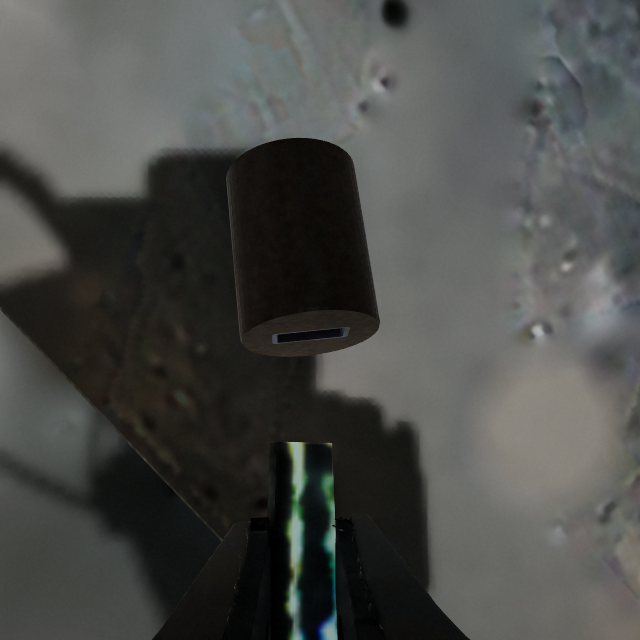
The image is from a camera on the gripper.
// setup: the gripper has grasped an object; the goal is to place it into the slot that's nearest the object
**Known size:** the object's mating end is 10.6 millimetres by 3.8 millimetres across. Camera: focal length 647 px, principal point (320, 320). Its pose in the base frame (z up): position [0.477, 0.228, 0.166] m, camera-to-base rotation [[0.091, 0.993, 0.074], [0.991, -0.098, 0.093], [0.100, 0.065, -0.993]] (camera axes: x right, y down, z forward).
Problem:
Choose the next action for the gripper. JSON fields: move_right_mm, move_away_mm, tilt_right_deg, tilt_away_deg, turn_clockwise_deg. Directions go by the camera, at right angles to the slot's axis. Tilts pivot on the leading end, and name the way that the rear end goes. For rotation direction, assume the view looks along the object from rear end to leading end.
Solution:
{"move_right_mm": 3.7, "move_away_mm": 0.5, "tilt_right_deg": 6, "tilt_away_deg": -3, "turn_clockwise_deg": -20}
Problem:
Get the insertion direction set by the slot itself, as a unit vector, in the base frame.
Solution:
[-0.91, 0.00, -0.41]
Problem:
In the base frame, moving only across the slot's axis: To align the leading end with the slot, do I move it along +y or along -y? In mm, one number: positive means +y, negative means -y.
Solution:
4
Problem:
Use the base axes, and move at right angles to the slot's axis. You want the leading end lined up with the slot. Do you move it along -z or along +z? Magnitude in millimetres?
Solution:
0 mm
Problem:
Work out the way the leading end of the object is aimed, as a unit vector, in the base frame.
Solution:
[-0.93, 0.11, -0.35]
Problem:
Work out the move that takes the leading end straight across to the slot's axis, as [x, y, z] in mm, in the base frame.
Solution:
[0.1, 3.7, -0.2]
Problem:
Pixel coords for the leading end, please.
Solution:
(301, 443)
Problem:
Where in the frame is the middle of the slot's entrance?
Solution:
(310, 335)
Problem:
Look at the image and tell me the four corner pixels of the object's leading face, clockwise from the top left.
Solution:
(268, 443), (277, 440), (333, 442), (323, 445)
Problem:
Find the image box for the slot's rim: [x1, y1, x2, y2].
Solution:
[277, 327, 345, 343]
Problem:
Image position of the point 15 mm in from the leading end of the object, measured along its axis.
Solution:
(301, 542)
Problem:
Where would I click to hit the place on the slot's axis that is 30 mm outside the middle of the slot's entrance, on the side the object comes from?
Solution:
(334, 519)
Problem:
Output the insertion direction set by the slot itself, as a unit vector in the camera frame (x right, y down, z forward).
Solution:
[-0.12, -0.93, 0.34]
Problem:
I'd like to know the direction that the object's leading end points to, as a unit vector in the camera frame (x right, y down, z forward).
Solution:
[-0.01, -0.96, 0.29]
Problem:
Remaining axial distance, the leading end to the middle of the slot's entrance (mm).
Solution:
18 mm
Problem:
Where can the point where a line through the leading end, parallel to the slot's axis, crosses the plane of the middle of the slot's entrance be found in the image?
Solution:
(289, 337)
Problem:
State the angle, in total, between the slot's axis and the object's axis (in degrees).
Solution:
7°
